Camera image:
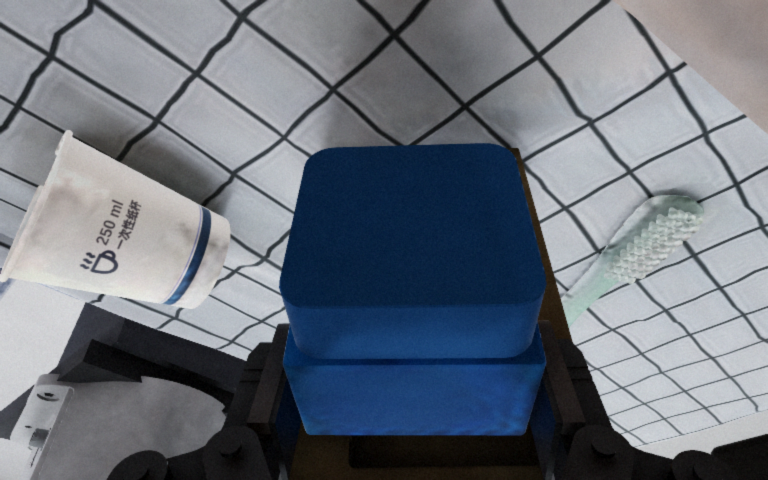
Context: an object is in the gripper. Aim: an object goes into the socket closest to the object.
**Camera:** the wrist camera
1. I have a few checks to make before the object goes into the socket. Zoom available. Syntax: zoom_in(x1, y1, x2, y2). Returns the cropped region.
zoom_in(190, 20, 650, 480)
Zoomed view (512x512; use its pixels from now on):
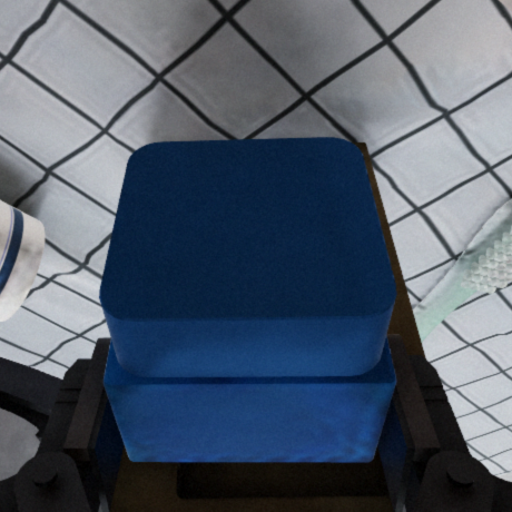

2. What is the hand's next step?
Swing the object's back end 2 degrees to the right and 3 degrees nearer to the camera, pivoting on its leading end. Move the object 12.5 mm to the right and 2.2 mm further from the camera. Then push it straight in.

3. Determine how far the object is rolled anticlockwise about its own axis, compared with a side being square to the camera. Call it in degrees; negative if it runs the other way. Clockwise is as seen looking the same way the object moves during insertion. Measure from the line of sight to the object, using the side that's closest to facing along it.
0
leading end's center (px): (248, 358)
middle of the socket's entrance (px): (286, 386)
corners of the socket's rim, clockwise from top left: (183, 301), (374, 298), (419, 495), (176, 499)
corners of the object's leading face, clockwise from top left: (152, 279), (343, 276), (374, 462), (127, 462)
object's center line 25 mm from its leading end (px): (246, 304)
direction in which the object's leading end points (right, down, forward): [0.05, 0.71, 0.70]
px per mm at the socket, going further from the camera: 2.8
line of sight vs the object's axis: 34 degrees
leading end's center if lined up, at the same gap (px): (291, 356)
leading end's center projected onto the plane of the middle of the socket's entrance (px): (247, 388)
